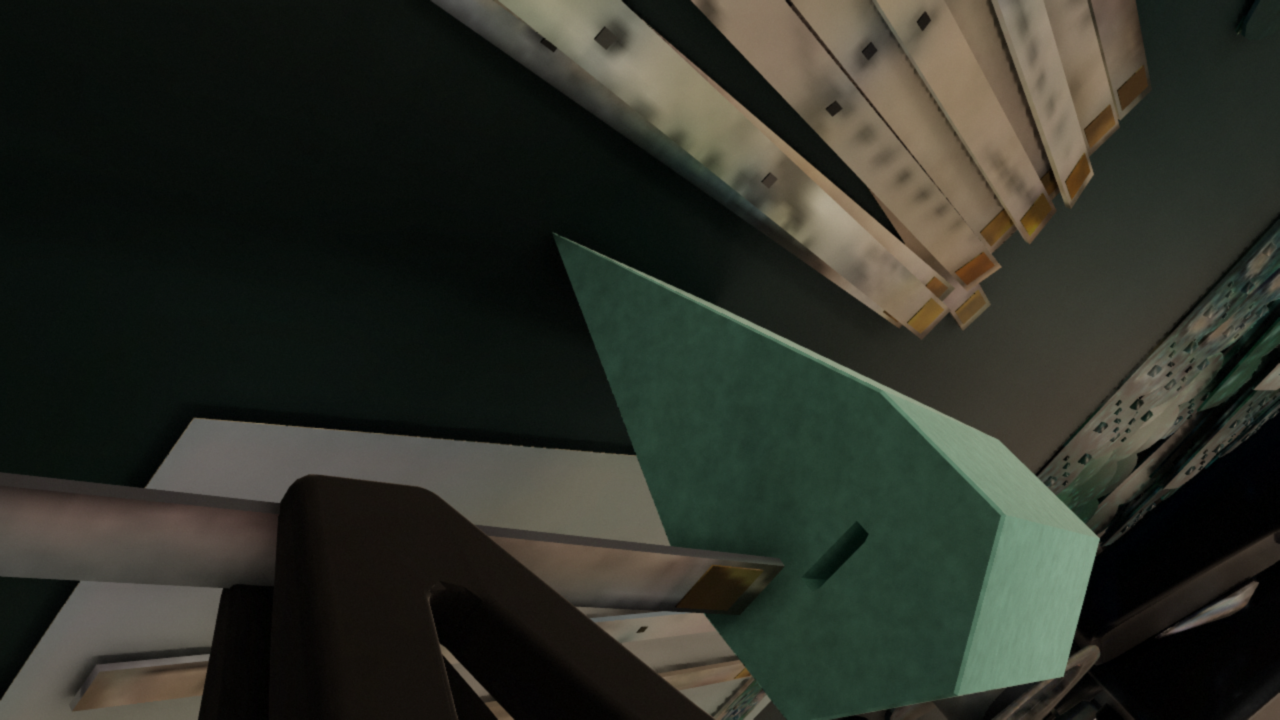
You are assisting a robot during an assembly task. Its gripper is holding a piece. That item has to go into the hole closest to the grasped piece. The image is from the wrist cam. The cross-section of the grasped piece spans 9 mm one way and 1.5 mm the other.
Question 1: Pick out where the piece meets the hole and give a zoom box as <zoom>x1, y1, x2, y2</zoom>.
<zoom>620, 410, 920, 710</zoom>
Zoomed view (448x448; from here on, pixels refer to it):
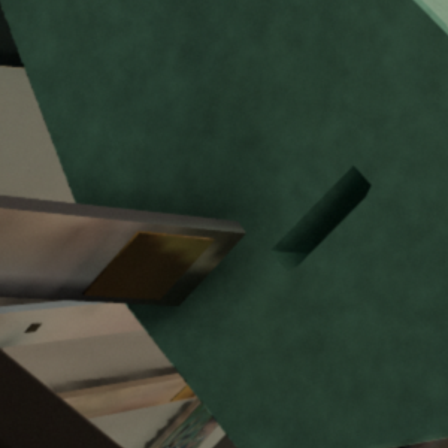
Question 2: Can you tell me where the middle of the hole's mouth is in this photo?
(321, 220)
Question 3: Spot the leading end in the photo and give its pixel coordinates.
(208, 264)
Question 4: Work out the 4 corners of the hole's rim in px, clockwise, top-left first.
(353, 165), (374, 188), (289, 274), (270, 251)
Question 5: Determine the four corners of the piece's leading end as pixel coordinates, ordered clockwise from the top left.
(238, 221), (246, 233), (178, 306), (170, 294)
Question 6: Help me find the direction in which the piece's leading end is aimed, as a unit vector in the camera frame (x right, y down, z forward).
[0.68, 0.18, 0.72]
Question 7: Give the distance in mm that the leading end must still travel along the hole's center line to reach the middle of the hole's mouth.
1.8 mm
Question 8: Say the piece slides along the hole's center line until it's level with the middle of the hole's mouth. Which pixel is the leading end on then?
(217, 264)
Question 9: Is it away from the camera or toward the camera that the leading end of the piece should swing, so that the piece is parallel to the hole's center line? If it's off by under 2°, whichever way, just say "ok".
away
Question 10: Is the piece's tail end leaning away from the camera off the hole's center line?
yes
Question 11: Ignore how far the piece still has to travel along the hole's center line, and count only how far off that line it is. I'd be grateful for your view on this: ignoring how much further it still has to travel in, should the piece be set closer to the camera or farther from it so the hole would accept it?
closer
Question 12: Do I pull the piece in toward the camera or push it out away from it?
Pull it in toward the camera, 9.0 mm.
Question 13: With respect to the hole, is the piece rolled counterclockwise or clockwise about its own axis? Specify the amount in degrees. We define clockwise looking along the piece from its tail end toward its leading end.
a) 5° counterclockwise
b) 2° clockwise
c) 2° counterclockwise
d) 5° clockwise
b
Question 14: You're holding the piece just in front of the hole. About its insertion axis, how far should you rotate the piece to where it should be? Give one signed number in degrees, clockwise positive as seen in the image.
-2°
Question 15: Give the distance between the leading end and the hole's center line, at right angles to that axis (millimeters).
9.9 mm
